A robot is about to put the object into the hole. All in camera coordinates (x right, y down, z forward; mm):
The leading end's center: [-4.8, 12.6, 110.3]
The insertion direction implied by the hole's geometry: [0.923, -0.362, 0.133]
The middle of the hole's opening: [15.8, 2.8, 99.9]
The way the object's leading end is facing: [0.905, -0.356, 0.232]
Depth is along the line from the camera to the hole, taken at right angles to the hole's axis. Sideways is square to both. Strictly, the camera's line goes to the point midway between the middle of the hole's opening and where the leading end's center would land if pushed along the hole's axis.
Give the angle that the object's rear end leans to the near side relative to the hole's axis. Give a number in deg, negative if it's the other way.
6
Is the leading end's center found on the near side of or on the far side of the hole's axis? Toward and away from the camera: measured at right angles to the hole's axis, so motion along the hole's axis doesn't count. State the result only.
Far side
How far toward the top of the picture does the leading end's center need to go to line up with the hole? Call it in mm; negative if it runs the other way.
0
